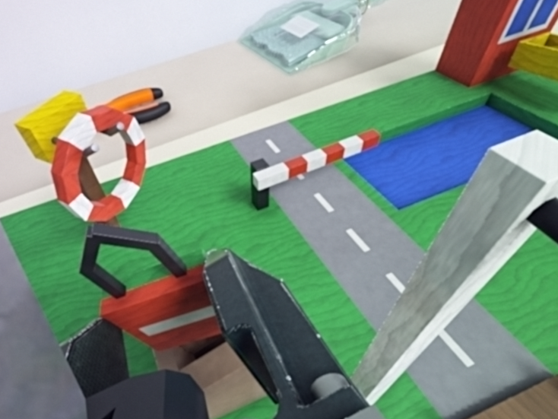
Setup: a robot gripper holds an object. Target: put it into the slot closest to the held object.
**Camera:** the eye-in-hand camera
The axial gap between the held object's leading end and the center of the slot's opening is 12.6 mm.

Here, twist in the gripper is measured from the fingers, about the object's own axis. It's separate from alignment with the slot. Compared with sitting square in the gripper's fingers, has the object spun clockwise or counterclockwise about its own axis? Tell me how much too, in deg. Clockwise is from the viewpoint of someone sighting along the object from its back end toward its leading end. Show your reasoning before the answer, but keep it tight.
Across its leading end, its midline runs from [157, 337] to [243, 311]
Square in the fingers, that would run from [159, 347] to [240, 302]
So it's rolled about 12° clockwise
=> Clockwise, 12°

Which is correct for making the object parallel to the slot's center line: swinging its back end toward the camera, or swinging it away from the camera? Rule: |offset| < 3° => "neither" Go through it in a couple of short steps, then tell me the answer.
If it were straight, the object would be seen about 33° from end-on
It's seen about 33° from end-on
Its back end leans 33 - 33 = 0°
=> neither

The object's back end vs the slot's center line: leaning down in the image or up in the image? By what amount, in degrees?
Up, 5°

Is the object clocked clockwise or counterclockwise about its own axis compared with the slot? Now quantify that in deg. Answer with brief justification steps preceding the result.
Across its leading end, its midline runs from [157, 337] to [243, 311]
Matched to the slot, that would run from [159, 348] to [240, 301]
So it's rolled about 14° clockwise
=> Clockwise, 14°

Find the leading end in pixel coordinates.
[199, 325]

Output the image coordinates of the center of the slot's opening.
[211, 333]

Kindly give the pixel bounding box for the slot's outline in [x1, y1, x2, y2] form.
[169, 296, 257, 370]

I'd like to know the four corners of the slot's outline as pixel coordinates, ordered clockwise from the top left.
[169, 342], [243, 296], [257, 323], [178, 370]

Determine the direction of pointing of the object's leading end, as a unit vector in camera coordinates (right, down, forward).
[0.40, 0.55, 0.73]

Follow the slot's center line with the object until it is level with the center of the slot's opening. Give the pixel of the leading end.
[212, 333]
